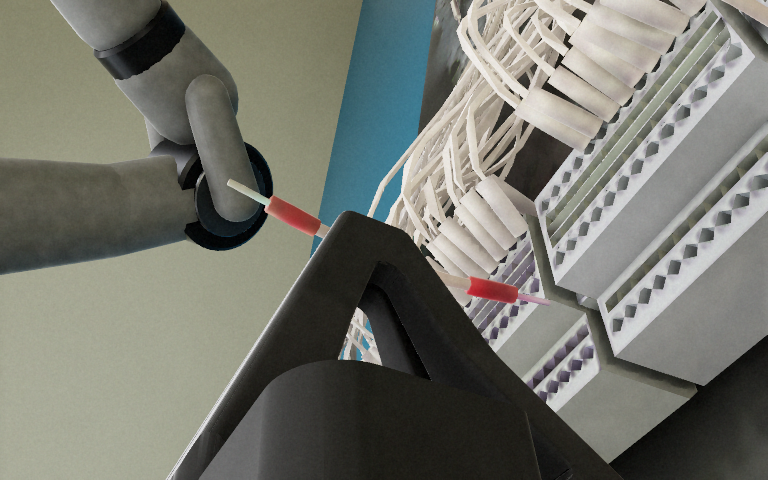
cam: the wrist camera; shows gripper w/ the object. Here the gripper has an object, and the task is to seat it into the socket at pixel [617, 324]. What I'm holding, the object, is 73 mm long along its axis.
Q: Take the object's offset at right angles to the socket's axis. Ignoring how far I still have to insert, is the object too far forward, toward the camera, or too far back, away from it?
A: It's too far forward.
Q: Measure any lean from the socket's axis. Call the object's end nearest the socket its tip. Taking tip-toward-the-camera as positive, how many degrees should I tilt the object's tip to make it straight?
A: 5 degrees
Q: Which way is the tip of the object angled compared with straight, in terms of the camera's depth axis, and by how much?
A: Away from the camera, 5°
